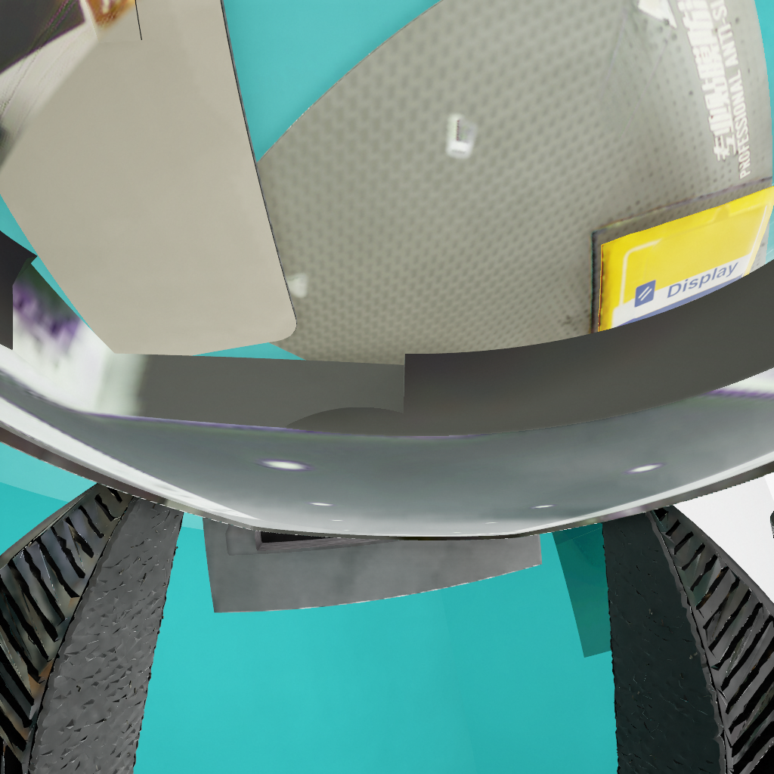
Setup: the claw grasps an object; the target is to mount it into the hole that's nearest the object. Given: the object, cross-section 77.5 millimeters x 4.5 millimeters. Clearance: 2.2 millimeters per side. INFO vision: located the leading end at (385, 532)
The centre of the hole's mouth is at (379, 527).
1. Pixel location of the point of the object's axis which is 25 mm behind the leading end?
(390, 526)

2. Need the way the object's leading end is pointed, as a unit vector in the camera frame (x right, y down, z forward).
[-0.05, 0.40, 0.91]

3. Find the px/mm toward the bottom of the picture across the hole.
2.9

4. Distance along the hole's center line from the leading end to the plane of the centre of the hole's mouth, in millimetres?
Unclear from nearly end-on: about 5 to 20 mm. A look from the side would settle it.

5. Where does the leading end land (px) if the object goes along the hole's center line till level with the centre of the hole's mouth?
(374, 526)

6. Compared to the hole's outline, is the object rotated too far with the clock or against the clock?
with

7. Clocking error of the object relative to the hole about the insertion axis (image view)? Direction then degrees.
CW 8.7 deg

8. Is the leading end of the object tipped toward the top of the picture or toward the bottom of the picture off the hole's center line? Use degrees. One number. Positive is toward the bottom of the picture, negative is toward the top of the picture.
9.3

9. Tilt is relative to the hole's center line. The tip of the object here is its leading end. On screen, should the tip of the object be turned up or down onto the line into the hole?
up

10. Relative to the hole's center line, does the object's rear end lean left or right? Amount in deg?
left, 9.6°

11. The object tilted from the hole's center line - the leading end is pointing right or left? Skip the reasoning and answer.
right
